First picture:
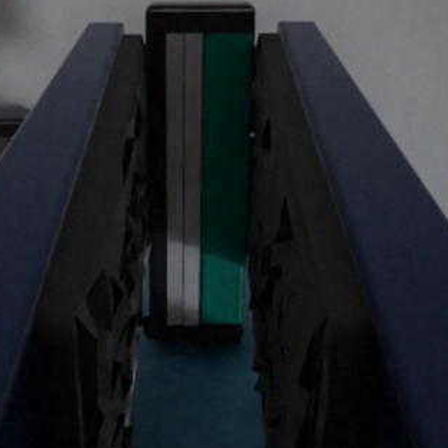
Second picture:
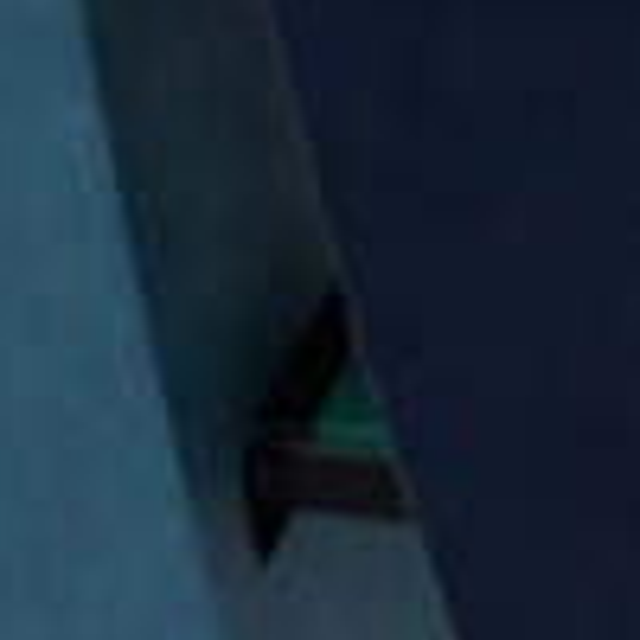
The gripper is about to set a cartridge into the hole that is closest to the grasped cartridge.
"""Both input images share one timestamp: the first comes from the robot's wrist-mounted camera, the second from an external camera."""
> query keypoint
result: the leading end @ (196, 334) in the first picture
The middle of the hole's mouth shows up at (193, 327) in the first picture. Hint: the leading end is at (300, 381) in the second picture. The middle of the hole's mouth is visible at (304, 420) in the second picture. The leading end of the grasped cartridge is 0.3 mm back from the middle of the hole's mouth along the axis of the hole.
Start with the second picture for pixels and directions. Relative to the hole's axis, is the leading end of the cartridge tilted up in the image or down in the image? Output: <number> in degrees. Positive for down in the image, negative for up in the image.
+2

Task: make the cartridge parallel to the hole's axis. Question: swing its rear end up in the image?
No

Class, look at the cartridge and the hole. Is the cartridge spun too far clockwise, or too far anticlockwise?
clockwise

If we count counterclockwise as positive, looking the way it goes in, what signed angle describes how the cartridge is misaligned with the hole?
-2°

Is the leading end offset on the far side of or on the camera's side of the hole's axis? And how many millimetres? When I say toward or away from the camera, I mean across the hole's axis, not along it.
Camera's side, 1.8 mm

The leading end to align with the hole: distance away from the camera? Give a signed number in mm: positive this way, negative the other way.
+1.8

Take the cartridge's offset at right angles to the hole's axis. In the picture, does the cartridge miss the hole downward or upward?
It misses upward in the picture.

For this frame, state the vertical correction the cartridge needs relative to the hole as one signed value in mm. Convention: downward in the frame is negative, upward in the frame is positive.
-1.5 mm

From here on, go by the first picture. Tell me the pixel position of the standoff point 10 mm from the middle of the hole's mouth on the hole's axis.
(194, 251)

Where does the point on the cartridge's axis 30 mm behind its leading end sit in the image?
(199, 86)

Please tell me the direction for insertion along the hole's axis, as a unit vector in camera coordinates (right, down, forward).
[0.01, 0.94, 0.35]

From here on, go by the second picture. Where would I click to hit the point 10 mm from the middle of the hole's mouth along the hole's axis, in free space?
(542, 458)

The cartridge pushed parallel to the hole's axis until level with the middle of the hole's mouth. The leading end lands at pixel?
(293, 380)

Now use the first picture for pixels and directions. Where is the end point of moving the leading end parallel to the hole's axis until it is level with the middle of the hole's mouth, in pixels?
(196, 337)
